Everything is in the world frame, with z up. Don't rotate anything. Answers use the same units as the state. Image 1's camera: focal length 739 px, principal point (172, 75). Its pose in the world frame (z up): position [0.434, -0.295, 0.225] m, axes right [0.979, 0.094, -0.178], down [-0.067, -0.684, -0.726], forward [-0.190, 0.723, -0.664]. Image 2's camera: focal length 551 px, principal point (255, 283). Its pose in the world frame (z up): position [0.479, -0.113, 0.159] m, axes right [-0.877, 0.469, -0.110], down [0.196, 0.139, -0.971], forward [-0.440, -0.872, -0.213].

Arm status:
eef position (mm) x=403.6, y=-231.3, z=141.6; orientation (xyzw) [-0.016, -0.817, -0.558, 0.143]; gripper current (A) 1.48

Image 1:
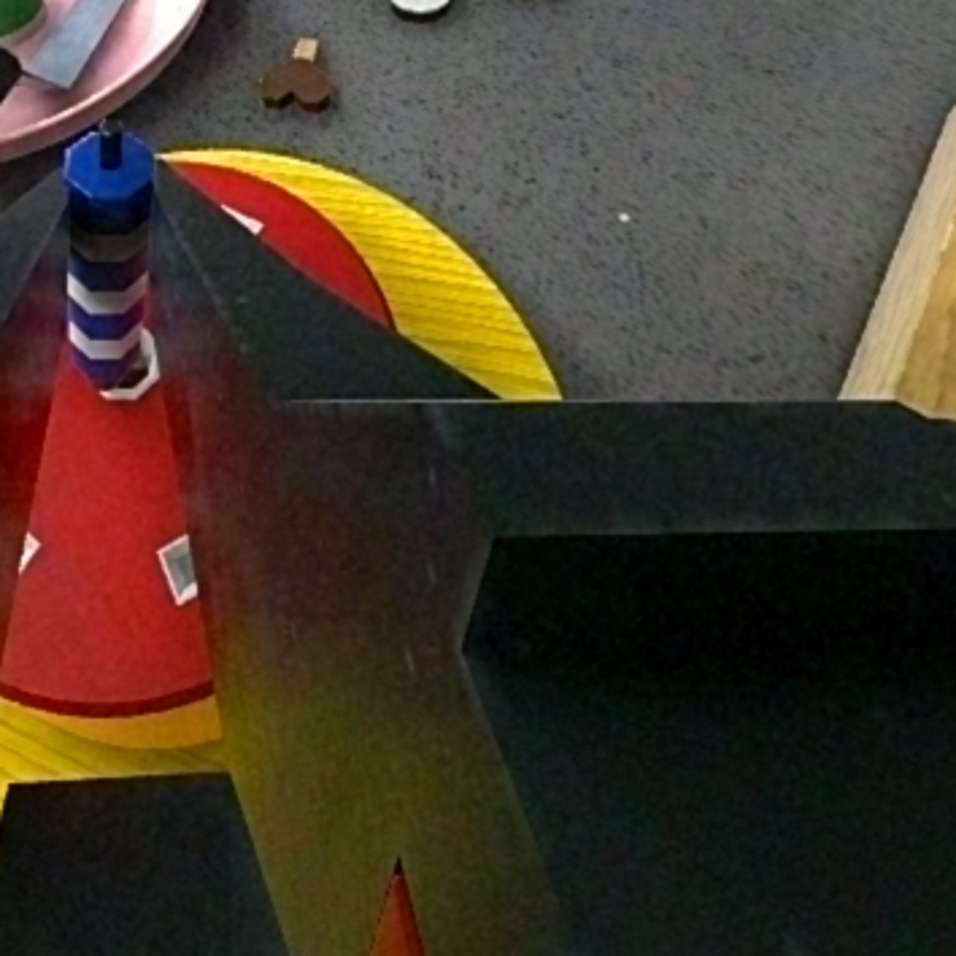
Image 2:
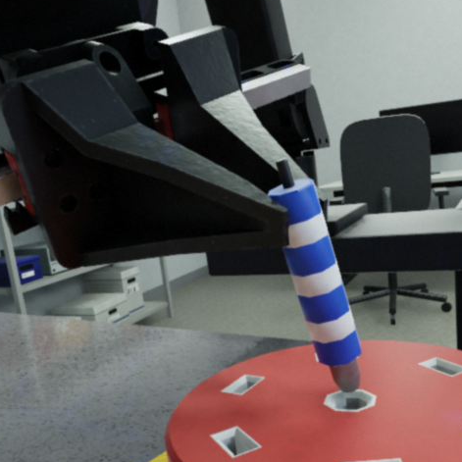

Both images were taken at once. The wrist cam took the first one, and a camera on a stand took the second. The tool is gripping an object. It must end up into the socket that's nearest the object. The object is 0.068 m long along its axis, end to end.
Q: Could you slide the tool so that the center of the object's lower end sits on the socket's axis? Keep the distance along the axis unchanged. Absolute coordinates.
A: x=406.8, y=-227.6, z=141.6

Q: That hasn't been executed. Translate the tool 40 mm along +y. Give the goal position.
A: x=403.6, y=-191.3, z=141.6

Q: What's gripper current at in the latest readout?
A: 1.48 A
